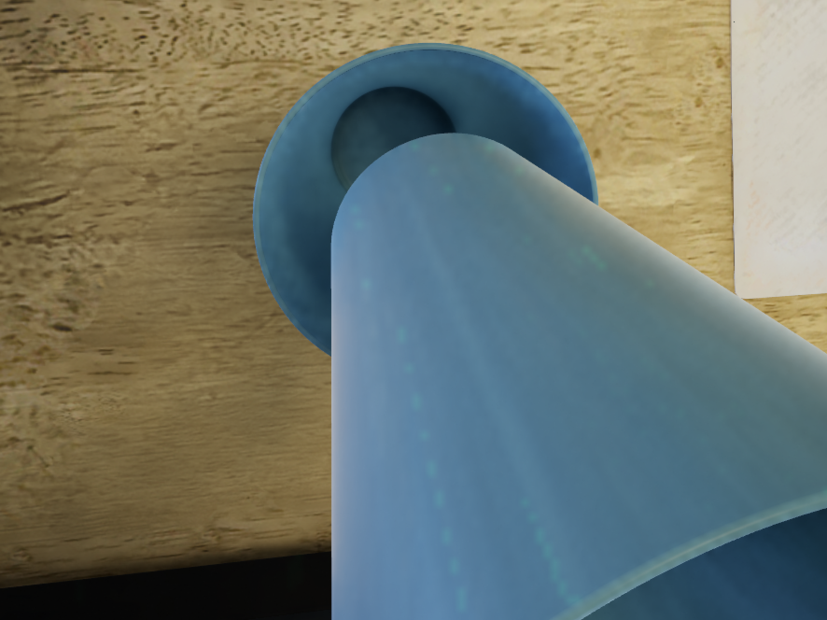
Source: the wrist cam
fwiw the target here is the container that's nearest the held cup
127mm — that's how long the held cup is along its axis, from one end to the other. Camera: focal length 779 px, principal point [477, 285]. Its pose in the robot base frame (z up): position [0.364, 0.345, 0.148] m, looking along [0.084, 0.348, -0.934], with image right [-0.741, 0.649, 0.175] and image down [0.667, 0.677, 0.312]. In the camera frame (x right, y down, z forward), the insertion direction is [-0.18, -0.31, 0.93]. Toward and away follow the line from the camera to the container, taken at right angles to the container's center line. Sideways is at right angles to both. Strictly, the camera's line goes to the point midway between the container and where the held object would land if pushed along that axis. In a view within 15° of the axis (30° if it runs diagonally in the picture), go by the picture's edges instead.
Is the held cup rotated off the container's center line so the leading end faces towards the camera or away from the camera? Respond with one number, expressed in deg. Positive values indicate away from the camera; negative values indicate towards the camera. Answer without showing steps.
-16

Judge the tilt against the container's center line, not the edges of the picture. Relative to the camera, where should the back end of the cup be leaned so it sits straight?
Toward the camera

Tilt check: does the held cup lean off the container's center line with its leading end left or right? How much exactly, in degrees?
left, 1 deg

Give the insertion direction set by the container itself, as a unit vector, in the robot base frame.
[0.00, 0.00, -1.00]

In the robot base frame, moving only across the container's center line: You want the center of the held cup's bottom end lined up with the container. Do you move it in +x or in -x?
+x

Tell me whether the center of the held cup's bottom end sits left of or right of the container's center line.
right

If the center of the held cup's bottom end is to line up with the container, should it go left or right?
left
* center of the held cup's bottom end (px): [440, 234]
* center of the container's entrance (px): [432, 224]
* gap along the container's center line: 10.1 mm
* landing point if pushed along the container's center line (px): [435, 224]
